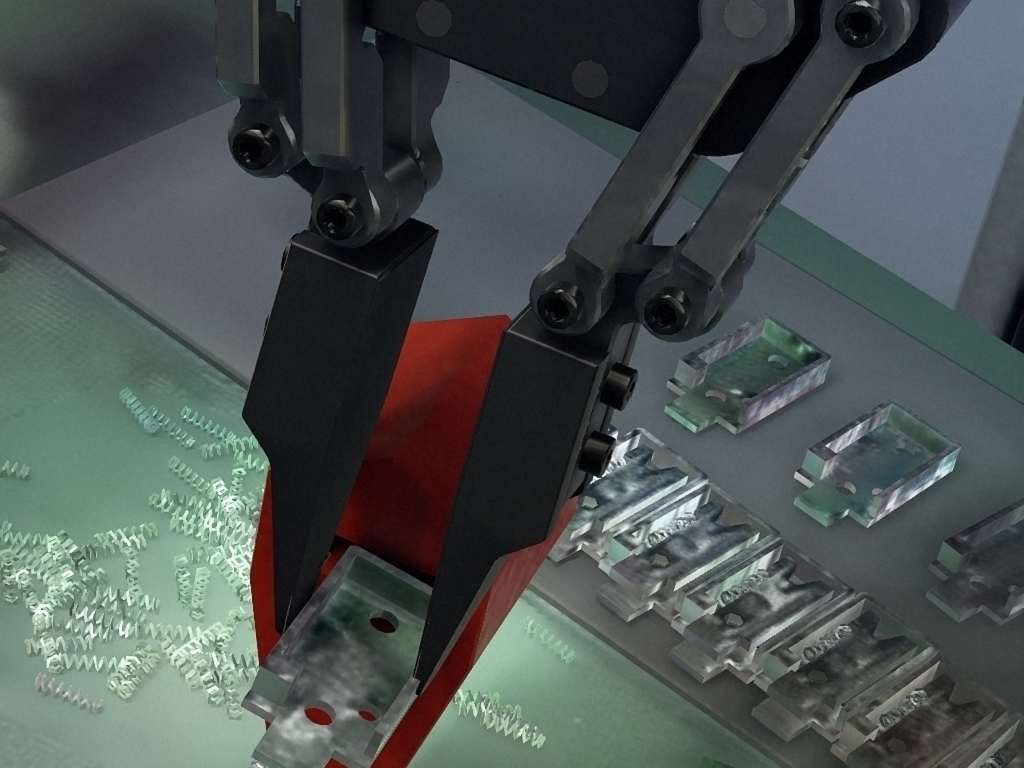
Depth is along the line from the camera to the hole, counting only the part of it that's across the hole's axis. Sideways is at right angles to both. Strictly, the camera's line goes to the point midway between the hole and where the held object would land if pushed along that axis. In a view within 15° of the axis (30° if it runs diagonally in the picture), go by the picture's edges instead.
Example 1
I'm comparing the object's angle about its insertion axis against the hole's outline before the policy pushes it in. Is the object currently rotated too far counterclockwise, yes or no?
No.

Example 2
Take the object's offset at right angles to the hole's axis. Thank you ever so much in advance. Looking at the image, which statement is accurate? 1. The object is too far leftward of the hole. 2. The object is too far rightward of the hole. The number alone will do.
2

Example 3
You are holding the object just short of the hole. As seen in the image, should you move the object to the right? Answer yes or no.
No

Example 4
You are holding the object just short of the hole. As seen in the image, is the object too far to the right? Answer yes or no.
Yes

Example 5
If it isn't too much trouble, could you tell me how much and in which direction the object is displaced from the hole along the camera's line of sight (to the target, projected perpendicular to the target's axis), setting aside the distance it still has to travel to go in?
5.4 mm toward the camera

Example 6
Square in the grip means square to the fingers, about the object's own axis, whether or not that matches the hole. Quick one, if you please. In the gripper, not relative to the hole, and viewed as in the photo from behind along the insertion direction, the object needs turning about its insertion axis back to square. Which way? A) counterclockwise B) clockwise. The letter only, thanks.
A

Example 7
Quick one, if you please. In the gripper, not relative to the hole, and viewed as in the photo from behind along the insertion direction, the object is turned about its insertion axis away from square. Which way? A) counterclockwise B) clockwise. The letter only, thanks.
B
